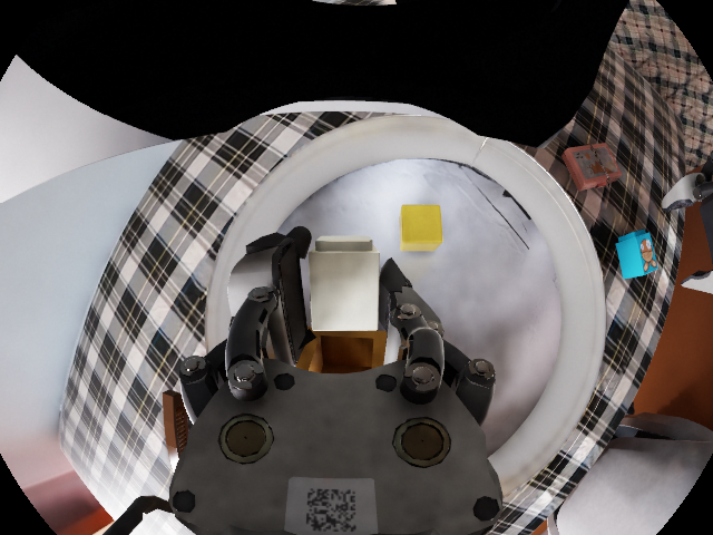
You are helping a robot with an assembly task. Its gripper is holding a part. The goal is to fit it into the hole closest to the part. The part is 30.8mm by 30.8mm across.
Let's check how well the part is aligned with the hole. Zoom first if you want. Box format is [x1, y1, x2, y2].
[250, 170, 510, 430]
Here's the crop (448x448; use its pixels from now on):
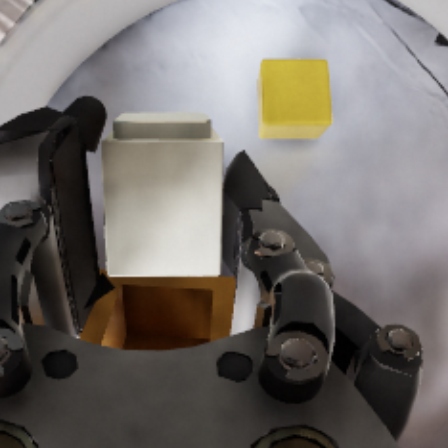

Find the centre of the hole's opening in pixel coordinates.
(160, 318)

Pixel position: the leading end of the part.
(164, 255)

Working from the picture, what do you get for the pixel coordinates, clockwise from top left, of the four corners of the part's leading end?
(118, 238), (211, 237), (221, 275), (106, 276)

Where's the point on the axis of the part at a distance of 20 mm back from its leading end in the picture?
(163, 190)

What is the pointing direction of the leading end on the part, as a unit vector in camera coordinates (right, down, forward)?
[0.00, 0.98, 0.20]

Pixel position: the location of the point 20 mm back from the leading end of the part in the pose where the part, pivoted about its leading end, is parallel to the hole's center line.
(162, 195)

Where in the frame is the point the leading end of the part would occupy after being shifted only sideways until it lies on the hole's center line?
(157, 254)

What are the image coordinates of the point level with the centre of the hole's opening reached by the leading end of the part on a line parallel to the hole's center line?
(166, 318)

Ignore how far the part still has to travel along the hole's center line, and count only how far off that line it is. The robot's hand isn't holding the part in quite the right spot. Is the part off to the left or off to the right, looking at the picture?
It's off to the right.

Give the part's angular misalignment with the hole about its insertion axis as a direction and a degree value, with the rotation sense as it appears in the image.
anticlockwise 7.3 deg

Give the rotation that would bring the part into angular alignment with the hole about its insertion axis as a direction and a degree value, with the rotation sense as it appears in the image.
clockwise 7.3 deg

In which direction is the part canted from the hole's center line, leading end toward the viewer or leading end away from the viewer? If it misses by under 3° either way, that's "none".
toward

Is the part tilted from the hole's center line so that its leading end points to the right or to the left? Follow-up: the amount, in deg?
1.3° left
